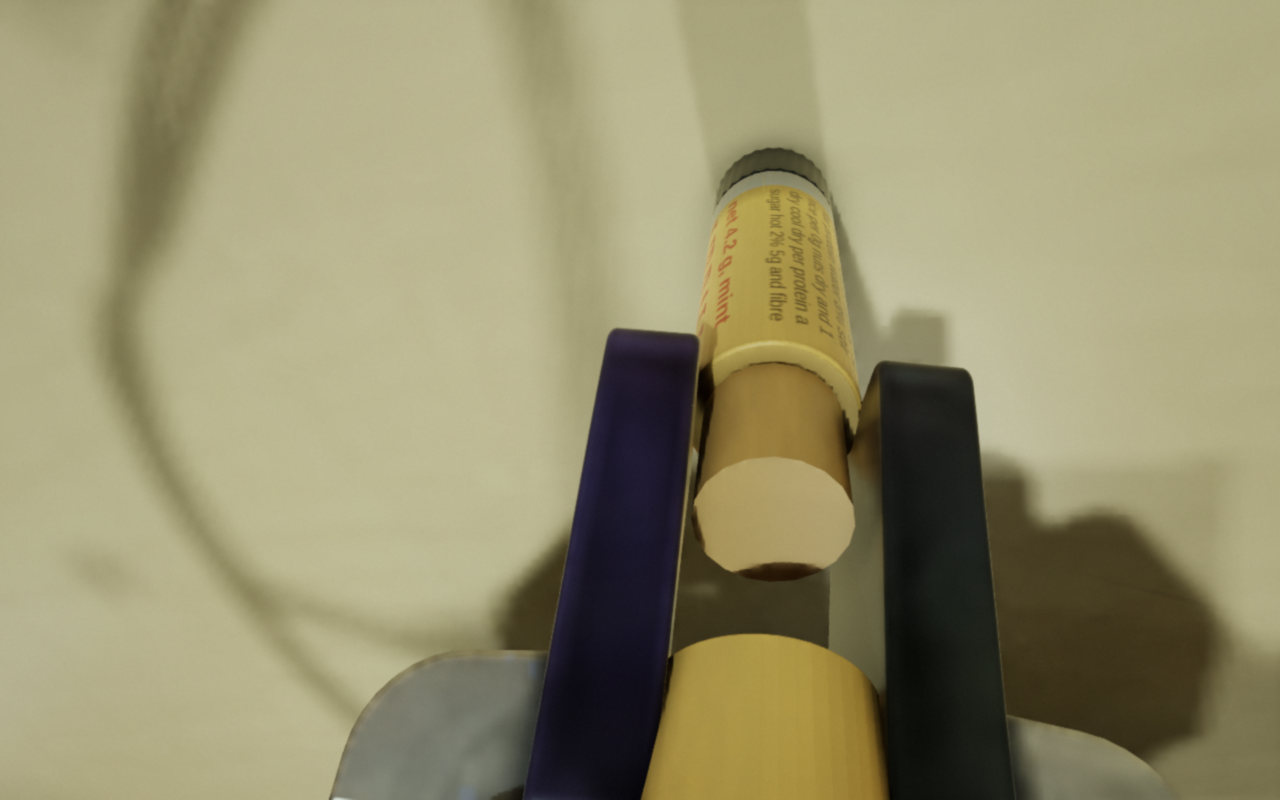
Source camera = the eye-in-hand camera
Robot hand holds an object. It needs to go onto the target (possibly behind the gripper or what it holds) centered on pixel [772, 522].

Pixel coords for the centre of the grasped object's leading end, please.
(761, 707)

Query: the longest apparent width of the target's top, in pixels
162 px

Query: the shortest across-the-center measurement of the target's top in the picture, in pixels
122 px

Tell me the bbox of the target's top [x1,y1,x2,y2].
[692, 457, 853, 580]

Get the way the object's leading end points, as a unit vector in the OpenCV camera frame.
[0.13, -0.58, 0.80]

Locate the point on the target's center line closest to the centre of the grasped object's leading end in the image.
(771, 638)

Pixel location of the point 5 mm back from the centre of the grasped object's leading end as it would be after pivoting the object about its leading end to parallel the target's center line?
(761, 774)

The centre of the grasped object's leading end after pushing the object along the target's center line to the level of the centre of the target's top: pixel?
(763, 587)

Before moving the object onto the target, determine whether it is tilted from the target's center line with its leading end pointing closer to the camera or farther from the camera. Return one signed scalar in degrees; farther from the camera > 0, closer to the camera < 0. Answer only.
-3

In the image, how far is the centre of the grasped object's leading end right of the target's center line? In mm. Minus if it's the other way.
-1

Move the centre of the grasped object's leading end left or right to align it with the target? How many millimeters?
Right, 1 mm

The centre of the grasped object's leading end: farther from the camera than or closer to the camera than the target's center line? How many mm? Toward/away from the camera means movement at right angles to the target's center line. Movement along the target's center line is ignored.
Farther, 6 mm

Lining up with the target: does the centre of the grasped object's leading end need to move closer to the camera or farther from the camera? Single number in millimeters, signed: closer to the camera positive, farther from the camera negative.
6
